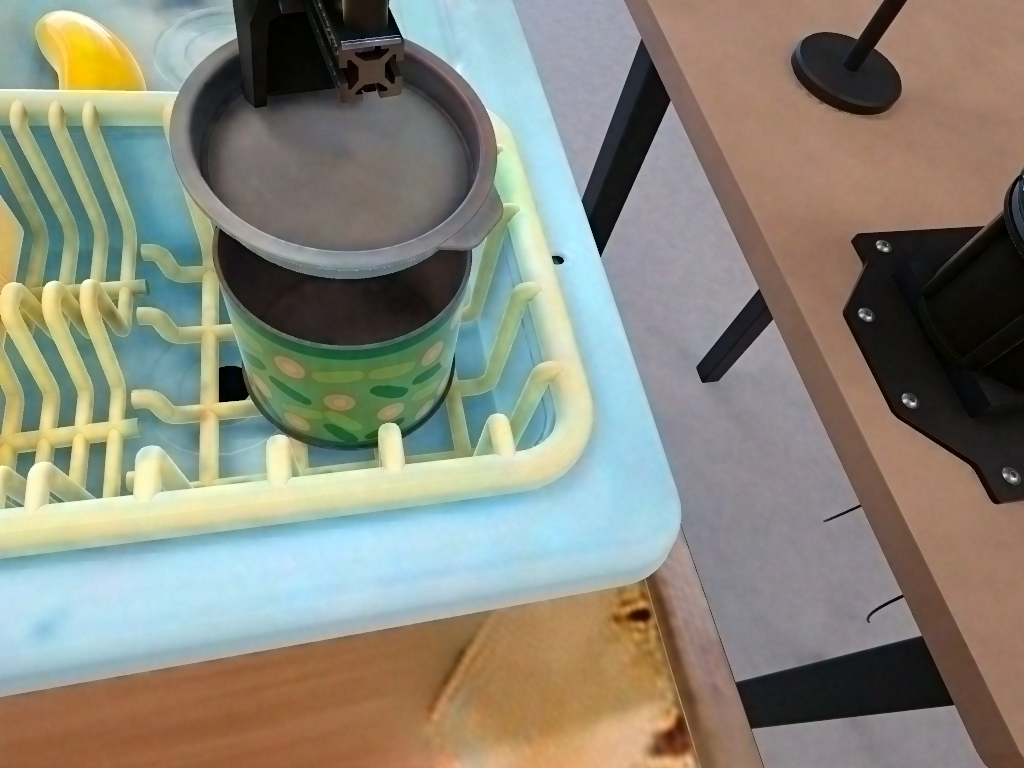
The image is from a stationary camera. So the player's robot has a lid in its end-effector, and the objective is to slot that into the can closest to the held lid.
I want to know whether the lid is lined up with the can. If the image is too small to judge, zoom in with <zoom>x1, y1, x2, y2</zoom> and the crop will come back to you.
<zoom>50, 40, 450, 440</zoom>
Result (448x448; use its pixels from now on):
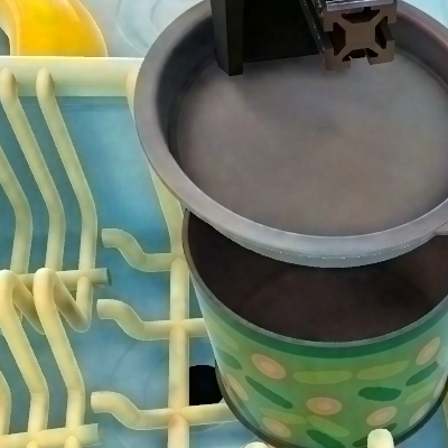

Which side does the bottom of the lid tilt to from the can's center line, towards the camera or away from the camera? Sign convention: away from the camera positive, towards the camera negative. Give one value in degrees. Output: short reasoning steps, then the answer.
Bottom at [327, 141]
10 mm back along its center line: [326, 104]
If it were straight, that would be at [325, 100]
The difference has a component of 3.4 px towards the camera
At about 3.75 px/mm, that's 3.4 / 3.75 = 0.9 mm
Its rear end leans asin(0.9 / 10) = 5° that way, so its bottom points away from the camera
Final answer: 5

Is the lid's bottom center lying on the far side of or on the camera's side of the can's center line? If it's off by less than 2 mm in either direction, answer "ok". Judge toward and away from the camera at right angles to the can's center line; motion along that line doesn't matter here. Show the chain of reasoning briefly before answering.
Bottom at [327, 141], can at [332, 228]
Gap along the axis ≈ 26.1 mm
Pushed straight in, it lands at [331, 229]
Its miss has a component of 1.2 px towards the camera
Scale that way ≈ 3.42 px/mm
Offset = 1.2 / 3.42 = 0.4 mm
Final answer: ok

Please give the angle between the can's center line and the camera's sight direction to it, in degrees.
41 degrees

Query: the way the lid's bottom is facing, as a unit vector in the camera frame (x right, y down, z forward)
[-0.20, 0.41, 0.89]

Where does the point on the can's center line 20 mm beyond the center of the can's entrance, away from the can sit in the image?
[330, 163]
